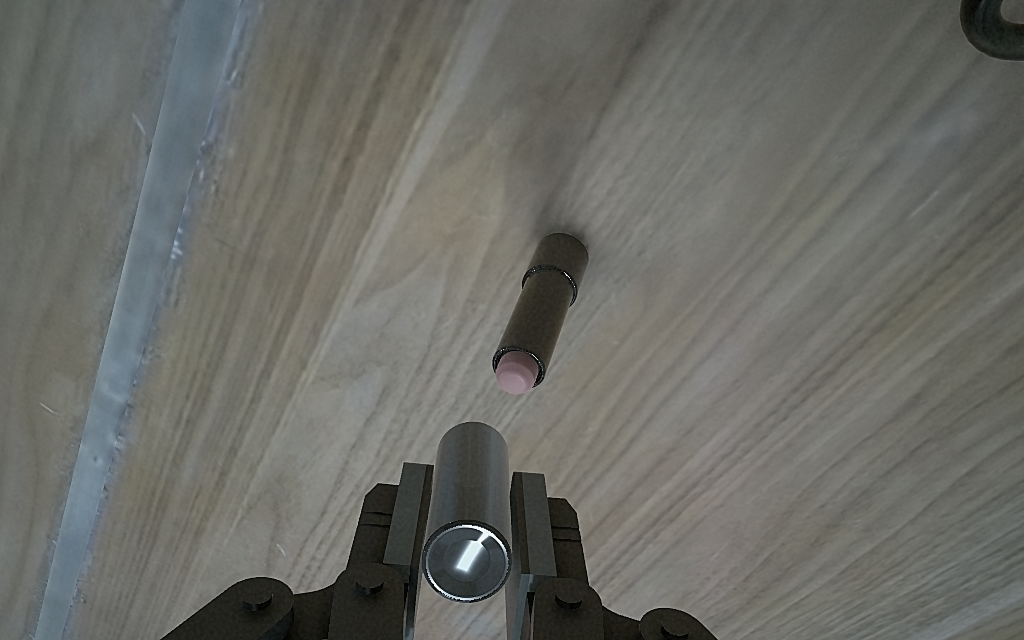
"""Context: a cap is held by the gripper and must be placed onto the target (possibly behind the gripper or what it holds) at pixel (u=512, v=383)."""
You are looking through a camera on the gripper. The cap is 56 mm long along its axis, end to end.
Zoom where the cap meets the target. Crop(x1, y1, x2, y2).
crop(350, 270, 660, 580)
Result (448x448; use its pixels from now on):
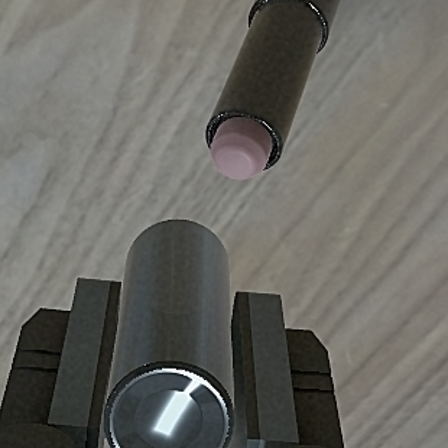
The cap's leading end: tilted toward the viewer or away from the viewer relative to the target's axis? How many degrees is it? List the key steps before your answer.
If it were straight, the cap would be seen about 49° from end-on
It's seen about 22° from end-on
Its tail end leans 49 - 22 = 27° toward the viewer, so its leading end points away from the viewer
Answer: Away, 27 degrees
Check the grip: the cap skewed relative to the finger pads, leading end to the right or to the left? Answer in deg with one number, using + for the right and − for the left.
1
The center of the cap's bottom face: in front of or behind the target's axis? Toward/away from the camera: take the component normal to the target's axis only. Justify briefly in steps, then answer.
Leading end at [177, 267], target at [234, 164]
Gap along the axis ≈ 27.9 mm
Pushed straight on, it lands at [217, 168]
Its miss has a component of 9.4 px away from the viewer
Scale that way ≈ 3.7 px/mm
Offset = 9.4 / 3.7 = 2.5 mm
Answer: Behind
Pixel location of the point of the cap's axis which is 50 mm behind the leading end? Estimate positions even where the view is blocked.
[170, 401]
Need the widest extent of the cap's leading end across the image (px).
103 px
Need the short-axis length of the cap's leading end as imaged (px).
96 px
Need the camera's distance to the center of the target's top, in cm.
25.0 cm
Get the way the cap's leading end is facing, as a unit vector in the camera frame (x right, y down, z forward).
[-0.02, -0.23, 0.97]
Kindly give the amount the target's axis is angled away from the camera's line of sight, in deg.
43 degrees
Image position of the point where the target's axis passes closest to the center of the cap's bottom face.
[195, 264]
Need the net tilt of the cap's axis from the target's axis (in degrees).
28 degrees
